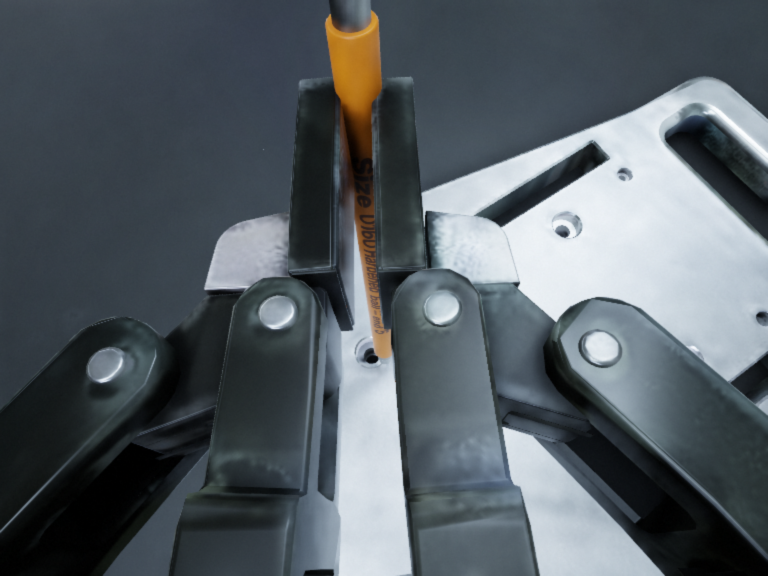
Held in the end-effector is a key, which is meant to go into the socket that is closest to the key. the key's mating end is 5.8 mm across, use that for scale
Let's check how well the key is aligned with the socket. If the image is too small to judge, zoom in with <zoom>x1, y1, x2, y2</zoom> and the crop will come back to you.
<zoom>330, 320, 440, 430</zoom>
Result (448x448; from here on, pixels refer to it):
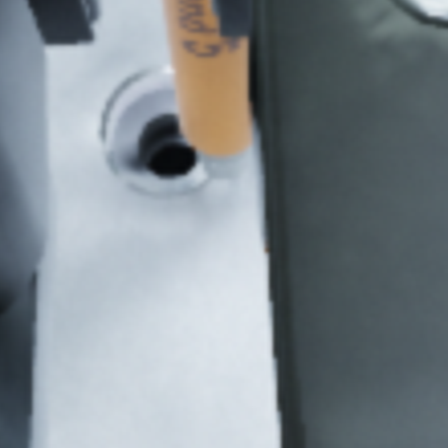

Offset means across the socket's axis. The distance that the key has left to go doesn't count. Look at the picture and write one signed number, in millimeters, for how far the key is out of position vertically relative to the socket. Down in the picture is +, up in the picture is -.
+3.6 mm

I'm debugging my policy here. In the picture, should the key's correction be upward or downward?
Upward

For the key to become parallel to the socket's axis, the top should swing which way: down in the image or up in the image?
down

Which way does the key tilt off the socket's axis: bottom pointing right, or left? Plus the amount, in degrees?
right, 1°

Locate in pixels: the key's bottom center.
[226, 160]

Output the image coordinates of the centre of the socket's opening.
[166, 131]

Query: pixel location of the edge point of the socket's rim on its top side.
[167, 71]

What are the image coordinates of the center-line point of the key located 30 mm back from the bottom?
[212, 34]

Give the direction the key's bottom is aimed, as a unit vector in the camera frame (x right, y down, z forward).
[0.04, 0.47, 0.88]

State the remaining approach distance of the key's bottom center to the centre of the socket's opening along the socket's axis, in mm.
Can't tell exactly from nearly end-on: about 0 to 19 mm. A side view would help.

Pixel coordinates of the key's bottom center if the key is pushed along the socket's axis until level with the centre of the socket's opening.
[227, 167]

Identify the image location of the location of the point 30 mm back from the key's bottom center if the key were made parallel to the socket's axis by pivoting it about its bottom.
[216, 83]

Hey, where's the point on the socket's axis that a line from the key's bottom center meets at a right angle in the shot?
[164, 123]
